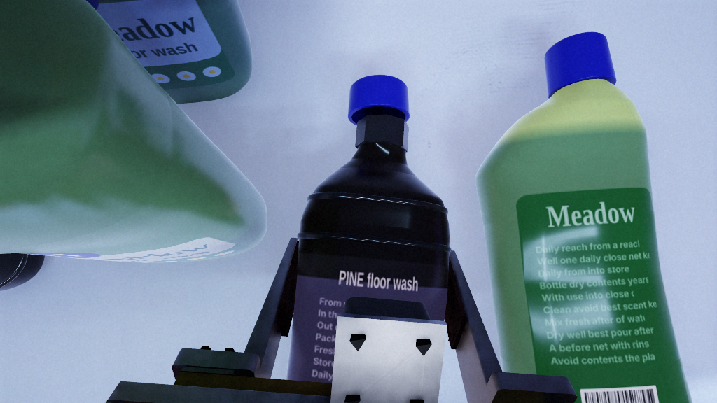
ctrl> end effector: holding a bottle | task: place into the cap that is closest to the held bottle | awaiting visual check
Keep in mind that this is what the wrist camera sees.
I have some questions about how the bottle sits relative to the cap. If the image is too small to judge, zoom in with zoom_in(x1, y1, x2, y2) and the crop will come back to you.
zoom_in(260, 60, 490, 290)
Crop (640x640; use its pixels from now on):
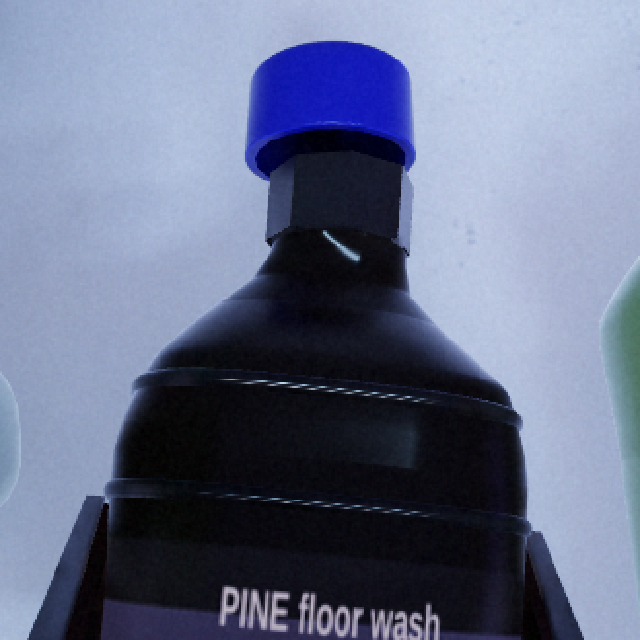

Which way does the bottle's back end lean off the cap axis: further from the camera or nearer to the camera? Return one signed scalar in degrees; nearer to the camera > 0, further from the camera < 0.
+0.3

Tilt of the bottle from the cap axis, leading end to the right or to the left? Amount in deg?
right, 4.4 degrees

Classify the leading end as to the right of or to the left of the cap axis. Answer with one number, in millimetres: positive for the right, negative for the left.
+2.5

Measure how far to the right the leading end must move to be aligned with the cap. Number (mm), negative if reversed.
-2.5

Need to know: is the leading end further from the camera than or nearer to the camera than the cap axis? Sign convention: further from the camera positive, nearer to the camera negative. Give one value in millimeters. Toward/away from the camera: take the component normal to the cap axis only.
-0.2
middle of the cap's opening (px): [329, 161]
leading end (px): [342, 179]
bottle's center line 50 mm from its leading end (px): [321, 441]
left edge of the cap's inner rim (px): [254, 162]
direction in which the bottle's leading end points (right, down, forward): [0.09, -0.98, 0.17]
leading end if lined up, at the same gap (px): [329, 180]
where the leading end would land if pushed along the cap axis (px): [342, 160]
